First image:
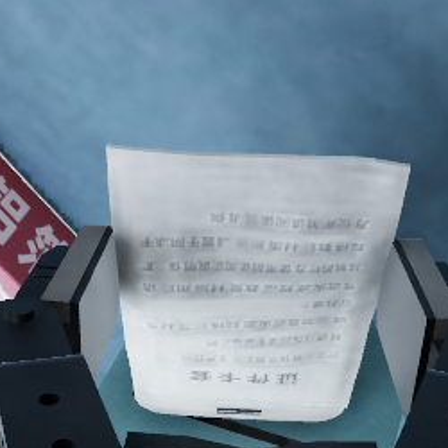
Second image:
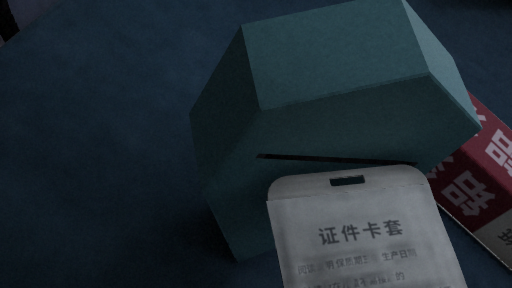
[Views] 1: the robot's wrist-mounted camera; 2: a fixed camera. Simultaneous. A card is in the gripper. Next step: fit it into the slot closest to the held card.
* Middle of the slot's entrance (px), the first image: (239, 428)
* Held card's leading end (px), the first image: (239, 417)
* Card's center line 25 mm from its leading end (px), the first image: (243, 370)
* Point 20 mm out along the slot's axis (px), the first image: (241, 391)
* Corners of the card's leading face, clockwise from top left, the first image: (153, 410), (325, 419), (325, 422), (153, 413)
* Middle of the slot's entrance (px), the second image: (342, 160)
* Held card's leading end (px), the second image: (343, 170)
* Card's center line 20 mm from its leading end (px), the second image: (358, 223)
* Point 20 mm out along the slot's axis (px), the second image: (357, 213)
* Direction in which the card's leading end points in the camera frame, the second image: [-0.18, -0.85, 0.50]
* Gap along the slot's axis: 2.9 mm
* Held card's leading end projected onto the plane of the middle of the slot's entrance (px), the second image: (341, 162)
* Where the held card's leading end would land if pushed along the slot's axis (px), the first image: (239, 422)
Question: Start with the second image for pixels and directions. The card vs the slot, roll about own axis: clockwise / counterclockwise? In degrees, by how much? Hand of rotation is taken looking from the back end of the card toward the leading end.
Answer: Counterclockwise, 17.7°
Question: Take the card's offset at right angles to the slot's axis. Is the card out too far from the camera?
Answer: Yes
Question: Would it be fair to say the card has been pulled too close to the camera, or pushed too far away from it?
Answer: pushed
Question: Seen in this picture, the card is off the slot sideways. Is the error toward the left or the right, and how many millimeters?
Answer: Toward the left, 0.7 mm
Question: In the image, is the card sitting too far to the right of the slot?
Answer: No
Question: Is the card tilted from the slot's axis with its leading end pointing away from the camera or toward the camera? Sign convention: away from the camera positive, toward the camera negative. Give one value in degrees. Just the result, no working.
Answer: +1.0
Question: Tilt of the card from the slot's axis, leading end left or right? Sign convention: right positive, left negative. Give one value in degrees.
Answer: +0.2
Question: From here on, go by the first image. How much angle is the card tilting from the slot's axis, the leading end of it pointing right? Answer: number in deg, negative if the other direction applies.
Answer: -0.5
